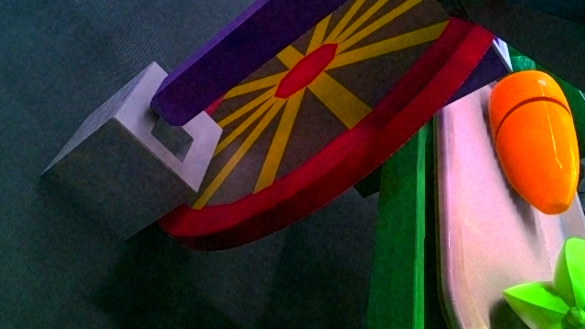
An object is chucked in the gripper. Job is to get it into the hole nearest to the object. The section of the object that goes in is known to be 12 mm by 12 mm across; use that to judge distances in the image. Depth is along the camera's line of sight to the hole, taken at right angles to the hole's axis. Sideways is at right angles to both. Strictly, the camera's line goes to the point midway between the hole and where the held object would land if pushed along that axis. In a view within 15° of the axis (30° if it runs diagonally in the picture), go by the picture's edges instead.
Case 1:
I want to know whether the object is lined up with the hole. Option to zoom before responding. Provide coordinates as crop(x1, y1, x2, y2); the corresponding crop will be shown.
crop(40, 10, 260, 230)
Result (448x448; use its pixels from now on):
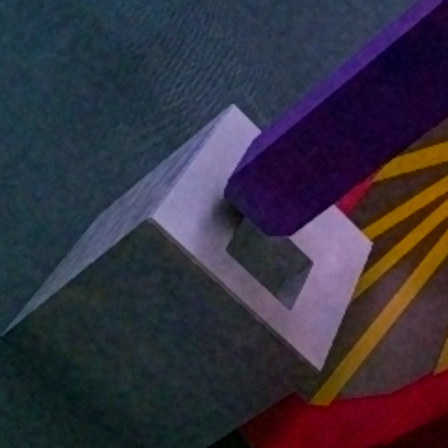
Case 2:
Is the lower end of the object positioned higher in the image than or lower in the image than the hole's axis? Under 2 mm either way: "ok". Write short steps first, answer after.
Leading end at [254, 201], hole at [271, 256]
Gap along the axis ≈ 2.9 mm
Pushed straight in, it lands at [241, 210]
Its miss has a component of 54.6 px toward the top of the picture
Scale that way ≈ 6.81 px/mm
Offset = 54.6 / 6.81 = 8.0 mm
Answer: Higher
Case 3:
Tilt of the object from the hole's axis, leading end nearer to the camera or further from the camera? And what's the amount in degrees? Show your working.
If it were straight, the object would be seen about 56° from end-on
It's seen about 54° from end-on
Its back end leans 56 - 54 = 2° nearer to the camera, so its leading end points further from the camera
Answer: 2° further
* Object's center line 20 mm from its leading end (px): [345, 128]
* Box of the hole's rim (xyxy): [224, 203, 314, 311]
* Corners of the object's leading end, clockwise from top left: [239, 160], [289, 205], [269, 242], [217, 195]
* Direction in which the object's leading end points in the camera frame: [-0.75, 0.46, 0.48]
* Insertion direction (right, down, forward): [-0.76, 0.46, 0.45]
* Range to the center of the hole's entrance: 17.1 cm
